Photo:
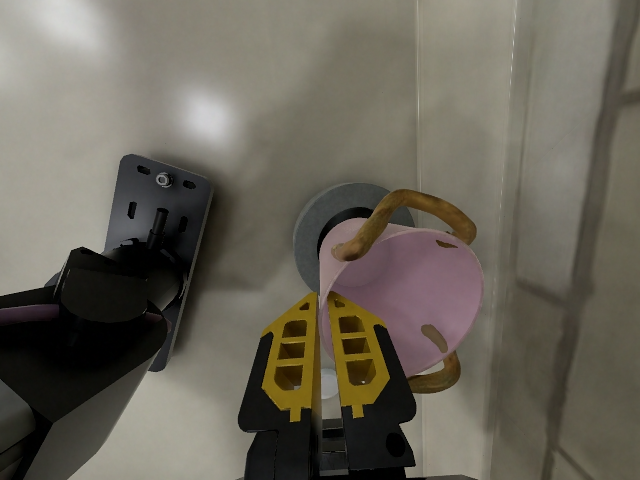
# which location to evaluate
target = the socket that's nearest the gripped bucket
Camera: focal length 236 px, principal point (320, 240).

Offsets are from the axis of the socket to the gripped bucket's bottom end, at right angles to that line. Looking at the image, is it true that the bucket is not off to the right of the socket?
Yes
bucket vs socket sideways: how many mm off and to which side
3 mm, left
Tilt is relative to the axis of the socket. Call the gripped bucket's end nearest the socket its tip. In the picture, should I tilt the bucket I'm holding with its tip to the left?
No
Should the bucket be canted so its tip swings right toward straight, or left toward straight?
Right
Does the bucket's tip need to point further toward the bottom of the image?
Yes
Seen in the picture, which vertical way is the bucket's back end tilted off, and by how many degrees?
Down, 4.7°
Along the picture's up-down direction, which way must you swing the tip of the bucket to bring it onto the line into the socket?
Downward
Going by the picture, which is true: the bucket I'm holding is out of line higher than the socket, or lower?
lower
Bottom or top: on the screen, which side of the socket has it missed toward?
bottom
